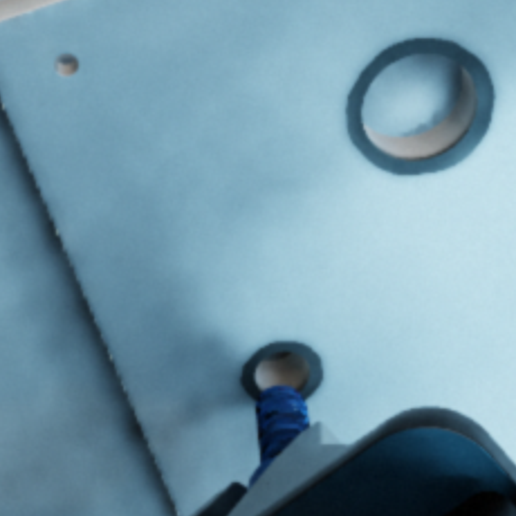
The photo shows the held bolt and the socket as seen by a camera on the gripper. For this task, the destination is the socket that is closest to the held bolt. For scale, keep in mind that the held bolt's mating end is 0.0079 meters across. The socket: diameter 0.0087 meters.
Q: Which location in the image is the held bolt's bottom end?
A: (281, 406)
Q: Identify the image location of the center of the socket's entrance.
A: (282, 374)
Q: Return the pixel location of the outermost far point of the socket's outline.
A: (288, 396)
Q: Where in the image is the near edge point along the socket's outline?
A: (276, 352)
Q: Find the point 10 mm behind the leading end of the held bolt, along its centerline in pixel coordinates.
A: (285, 445)
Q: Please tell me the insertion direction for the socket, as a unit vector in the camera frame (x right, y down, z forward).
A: [-0.11, -0.42, 0.90]
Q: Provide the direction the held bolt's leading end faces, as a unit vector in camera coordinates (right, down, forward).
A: [-0.03, -0.38, 0.93]
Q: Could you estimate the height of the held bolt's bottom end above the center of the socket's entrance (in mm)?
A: 5.7 mm
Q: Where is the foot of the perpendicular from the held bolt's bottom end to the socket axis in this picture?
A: (288, 396)
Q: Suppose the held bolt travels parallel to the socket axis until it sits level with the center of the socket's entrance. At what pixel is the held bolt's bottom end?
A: (275, 384)
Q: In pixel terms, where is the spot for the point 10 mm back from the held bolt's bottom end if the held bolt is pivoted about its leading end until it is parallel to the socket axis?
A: (291, 448)
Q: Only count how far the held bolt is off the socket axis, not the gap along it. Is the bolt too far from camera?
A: Yes
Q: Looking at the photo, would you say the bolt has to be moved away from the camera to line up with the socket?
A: No
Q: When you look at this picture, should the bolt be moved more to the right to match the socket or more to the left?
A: right
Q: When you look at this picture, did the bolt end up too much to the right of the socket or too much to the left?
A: left
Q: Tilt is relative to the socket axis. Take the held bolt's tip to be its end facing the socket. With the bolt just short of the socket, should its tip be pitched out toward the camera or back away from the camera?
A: Out toward the camera
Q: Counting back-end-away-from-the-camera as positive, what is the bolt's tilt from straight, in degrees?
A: -4 degrees
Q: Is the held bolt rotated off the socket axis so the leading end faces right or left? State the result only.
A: Right
